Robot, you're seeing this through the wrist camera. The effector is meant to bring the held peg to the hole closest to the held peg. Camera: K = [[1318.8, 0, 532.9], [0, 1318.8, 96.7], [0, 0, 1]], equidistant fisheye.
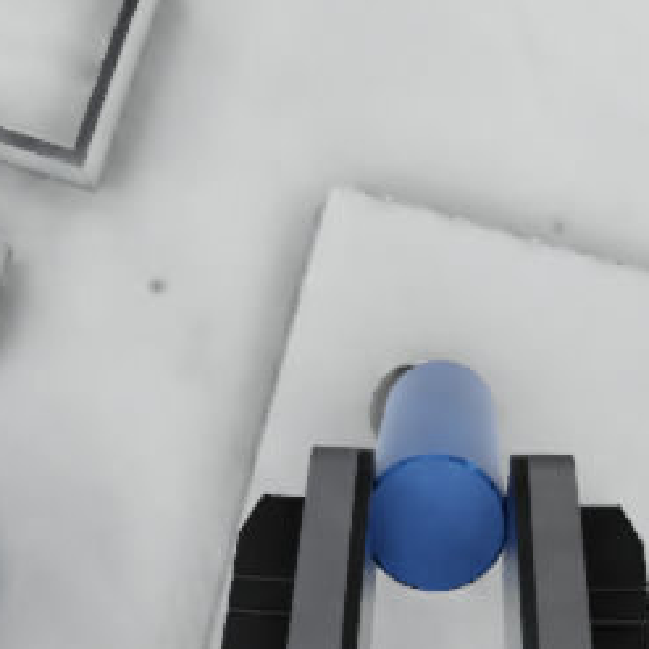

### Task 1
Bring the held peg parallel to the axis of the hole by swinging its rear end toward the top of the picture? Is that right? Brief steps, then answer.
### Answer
Leading end at (441, 413)
50 mm back along its center line: (437, 525)
If it were straight, that would be at (507, 406)
The difference has a component of 119.1 px toward the bottom of the picture
At about 9.19 px/mm, that's 119.1 / 9.19 = 13.0 mm
Its rear end leans asin(13.0 / 50) = 15° that way, so its leading end points toward the top of the picture
Answer: yes
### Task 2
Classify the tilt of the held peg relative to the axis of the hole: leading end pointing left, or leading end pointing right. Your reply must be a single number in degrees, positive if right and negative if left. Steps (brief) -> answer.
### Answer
Leading end at (441, 413)
50 mm back along its center line: (437, 525)
If it were straight, that would be at (507, 406)
The difference has a component of 66.2 px left
At about 9.18 px/mm, that's 66.2 / 9.18 = 7.2 mm
Its rear end leans asin(7.2 / 50) = 8° that way, so its leading end points right
Answer: 8
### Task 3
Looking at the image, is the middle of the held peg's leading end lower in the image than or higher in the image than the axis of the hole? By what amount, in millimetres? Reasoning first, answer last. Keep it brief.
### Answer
Leading end at (441, 413), hole at (423, 413)
Gap along the axis ≈ 18.2 mm
Pushed straight in, it lands at (424, 414)
Its miss has a component of 1.2 px toward the bottom of the picture
Scale that way ≈ 6.27 px/mm
Offset = 1.2 / 6.27 = 0.2 mm
Answer: lower, 0.2 mm
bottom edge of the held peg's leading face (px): (440, 466)
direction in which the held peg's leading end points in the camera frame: [-0.06, -0.01, 1.00]
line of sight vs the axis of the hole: 7°
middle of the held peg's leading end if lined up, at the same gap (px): (439, 412)
